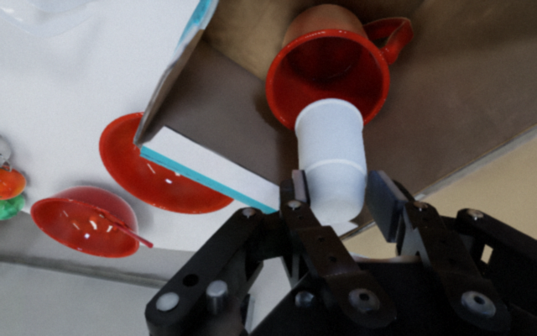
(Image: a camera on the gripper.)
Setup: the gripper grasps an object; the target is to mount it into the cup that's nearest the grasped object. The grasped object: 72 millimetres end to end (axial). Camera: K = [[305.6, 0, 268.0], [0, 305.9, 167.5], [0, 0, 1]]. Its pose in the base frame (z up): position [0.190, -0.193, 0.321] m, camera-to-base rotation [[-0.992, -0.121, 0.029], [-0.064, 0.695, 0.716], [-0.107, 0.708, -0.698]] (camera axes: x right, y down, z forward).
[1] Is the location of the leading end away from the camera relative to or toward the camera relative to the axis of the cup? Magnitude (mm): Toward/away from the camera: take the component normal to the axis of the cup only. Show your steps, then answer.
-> Leading end at (328, 125), cup at (325, 92)
Gap along the axis ≈ 30.9 mm
Pushed straight in, it lands at (327, 100)
Its miss has a component of 8.3 px away from the camera
Scale that way ≈ 1.16 px/mm
Offset = 8.3 / 1.16 = 7.2 mm
Answer: away, 7.2 mm
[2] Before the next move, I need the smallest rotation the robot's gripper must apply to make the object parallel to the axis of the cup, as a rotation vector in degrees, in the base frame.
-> [1, 2, 0]
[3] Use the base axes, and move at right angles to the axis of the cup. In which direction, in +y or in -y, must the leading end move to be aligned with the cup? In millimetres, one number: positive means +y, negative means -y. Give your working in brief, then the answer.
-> Move right ≈ -0.8 mm, along [-0.97, -0.23, 0.00]
Move away from the camera ≈ -7.2 mm, along [-0.23, 0.97, 0.00]
y: -0.8 × -0.23 + -7.2 × 0.97 = -6.8 mm
Answer: -6.8
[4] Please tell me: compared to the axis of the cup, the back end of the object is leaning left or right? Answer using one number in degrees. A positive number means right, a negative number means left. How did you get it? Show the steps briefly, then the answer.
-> Leading end at (328, 125)
50 mm back along its center line: (332, 180)
If it were straight, that would be at (330, 178)
The difference has a component of 1.9 px right
At about 1.78 px/mm, that's 1.9 / 1.78 = 1.1 mm
Its back end leans asin(1.1 / 50) = 1° that way, so its leading end points left
Answer: 1
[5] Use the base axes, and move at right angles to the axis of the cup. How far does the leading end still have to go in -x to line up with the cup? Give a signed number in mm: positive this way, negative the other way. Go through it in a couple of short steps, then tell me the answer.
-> Move right ≈ -0.8 mm, along [-0.97, -0.23, 0.00]
Move away from the camera ≈ -7.2 mm, along [-0.23, 0.97, 0.00]
x: -0.8 × -0.97 + -7.2 × -0.23 = 2.4 mm
Answer: -2.4
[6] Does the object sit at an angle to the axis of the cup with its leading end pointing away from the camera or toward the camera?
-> toward
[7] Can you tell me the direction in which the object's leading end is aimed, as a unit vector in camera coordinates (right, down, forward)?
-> [0.08, -0.73, 0.68]
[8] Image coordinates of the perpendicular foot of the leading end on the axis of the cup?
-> (326, 117)
